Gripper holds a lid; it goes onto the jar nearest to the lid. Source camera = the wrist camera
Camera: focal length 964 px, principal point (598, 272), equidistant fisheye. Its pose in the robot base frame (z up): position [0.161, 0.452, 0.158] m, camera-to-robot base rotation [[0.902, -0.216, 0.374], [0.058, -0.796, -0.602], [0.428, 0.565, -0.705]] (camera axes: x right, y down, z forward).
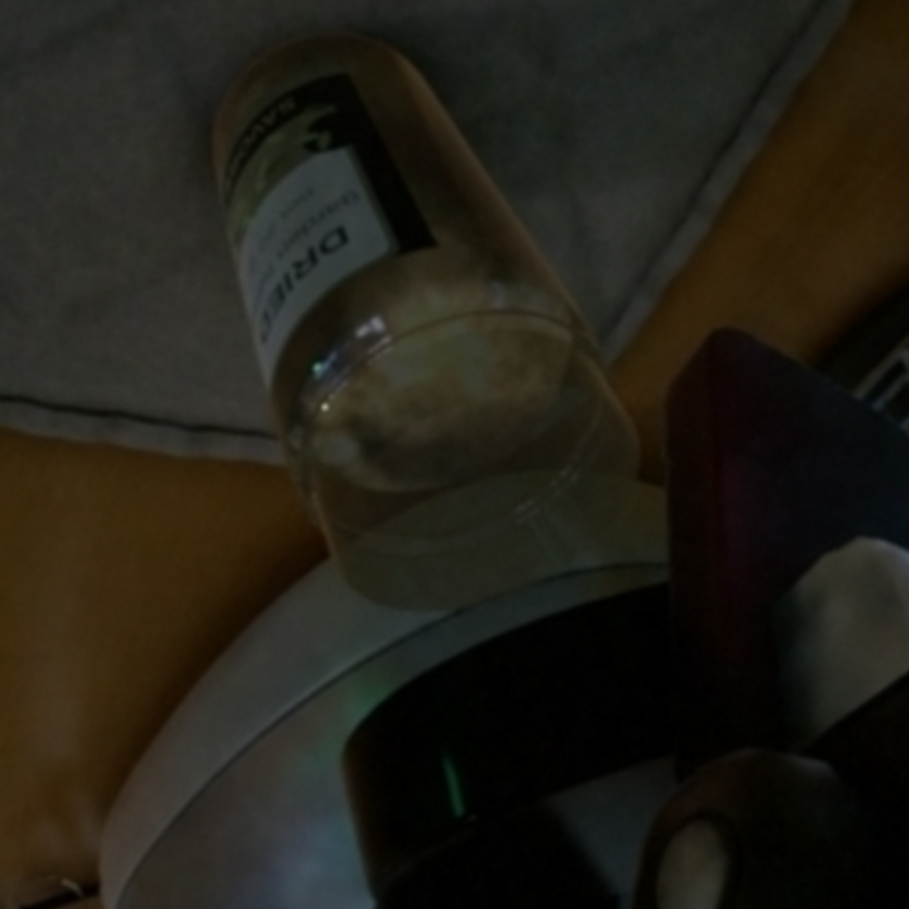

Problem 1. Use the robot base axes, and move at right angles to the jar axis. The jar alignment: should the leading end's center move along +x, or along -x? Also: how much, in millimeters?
2.1 mm +x
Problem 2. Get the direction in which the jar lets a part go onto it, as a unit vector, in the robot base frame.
[0.00, 0.00, -1.00]
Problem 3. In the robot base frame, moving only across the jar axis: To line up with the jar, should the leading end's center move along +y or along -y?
-y
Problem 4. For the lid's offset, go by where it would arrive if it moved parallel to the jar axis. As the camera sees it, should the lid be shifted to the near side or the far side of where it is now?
the far side
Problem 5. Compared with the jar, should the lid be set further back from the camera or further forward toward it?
Further back
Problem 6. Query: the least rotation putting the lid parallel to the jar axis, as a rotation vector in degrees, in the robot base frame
[-4, 7, 0]
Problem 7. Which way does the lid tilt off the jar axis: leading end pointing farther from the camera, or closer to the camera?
Closer
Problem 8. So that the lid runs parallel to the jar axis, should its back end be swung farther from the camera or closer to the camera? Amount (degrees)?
2 degrees closer
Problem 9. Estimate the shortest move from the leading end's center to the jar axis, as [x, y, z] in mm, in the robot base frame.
[2.1, -10.1, 0.0]
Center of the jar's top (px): (492, 511)
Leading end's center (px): (607, 716)
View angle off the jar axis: 54 degrees
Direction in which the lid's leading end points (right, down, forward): [-0.30, -0.65, 0.70]
